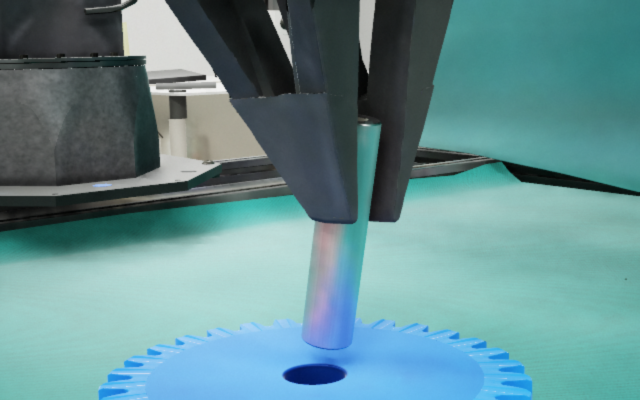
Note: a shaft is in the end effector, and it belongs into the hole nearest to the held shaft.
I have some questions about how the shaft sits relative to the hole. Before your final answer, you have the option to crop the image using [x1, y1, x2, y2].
[200, 150, 440, 390]
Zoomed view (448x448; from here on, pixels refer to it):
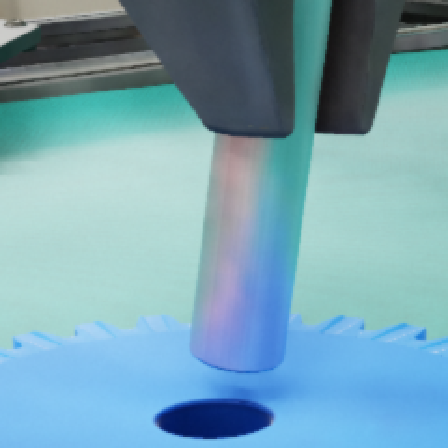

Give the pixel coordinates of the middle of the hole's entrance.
(214,417)

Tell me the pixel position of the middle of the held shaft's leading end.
(236,354)

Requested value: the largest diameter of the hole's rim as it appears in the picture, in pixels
113 px

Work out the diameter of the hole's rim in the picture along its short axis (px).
37 px

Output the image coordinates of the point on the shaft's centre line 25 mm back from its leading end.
(260,166)

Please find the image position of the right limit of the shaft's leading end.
(283,359)

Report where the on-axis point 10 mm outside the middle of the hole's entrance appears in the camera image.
(212,338)

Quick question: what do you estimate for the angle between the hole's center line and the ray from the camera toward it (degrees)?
71°

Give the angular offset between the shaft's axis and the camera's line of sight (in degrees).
67°

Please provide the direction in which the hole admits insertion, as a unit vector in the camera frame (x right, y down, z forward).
[0.03, 0.99, 0.16]

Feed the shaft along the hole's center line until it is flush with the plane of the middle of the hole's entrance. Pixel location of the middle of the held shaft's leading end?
(237,397)

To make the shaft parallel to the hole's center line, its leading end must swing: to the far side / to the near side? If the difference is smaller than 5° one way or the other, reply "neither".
near side

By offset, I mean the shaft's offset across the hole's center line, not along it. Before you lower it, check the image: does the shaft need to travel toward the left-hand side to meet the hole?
Yes

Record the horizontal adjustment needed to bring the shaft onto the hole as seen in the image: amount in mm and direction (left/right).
3 mm left

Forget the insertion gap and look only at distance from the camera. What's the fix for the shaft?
Move it toward the camera.

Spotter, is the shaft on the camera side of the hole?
No

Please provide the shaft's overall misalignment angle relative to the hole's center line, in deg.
10°
